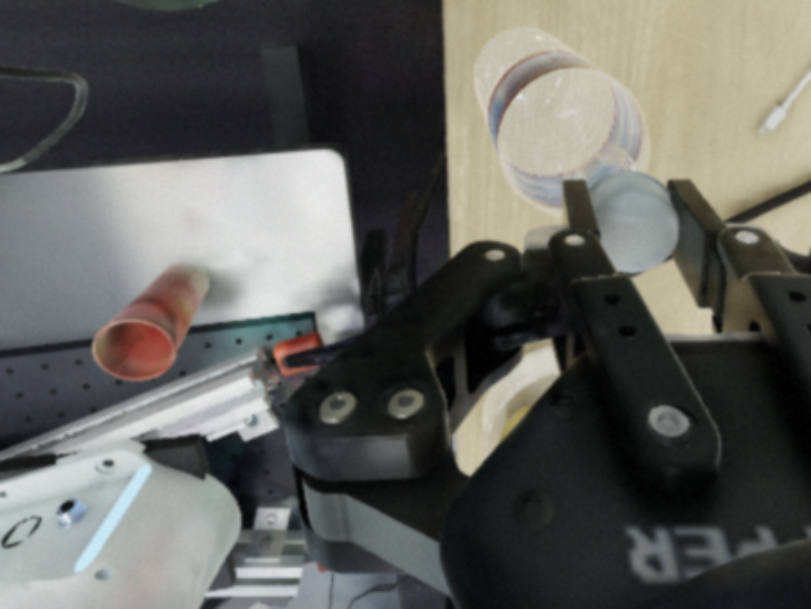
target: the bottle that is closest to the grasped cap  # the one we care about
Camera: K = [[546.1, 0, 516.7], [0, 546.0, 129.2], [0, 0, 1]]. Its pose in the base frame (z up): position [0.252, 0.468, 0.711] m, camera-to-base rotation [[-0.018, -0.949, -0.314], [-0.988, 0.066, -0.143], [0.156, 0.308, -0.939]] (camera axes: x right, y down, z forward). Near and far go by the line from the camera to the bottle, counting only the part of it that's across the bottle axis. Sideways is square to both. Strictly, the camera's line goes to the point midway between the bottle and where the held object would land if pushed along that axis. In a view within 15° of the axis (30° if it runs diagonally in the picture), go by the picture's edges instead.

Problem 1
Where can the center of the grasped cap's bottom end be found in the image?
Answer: (626, 214)
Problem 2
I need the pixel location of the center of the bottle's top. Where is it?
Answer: (609, 190)
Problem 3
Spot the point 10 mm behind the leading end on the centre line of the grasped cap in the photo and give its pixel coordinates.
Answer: (632, 229)
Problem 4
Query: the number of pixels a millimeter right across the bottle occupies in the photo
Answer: 3.0
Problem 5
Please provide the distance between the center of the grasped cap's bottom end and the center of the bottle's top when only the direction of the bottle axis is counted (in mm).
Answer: 17.3 mm
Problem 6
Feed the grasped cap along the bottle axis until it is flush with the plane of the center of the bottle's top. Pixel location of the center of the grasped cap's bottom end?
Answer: (608, 190)
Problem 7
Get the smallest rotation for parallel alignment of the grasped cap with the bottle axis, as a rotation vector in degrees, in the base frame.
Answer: [10, -1, 0]
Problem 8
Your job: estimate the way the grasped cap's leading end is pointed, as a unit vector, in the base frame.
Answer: [-0.01, -0.17, -0.98]
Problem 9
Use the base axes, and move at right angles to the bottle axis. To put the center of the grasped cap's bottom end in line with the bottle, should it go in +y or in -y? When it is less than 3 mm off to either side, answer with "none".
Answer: none
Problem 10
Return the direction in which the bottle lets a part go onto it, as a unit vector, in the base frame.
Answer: [0.00, 0.00, -1.00]
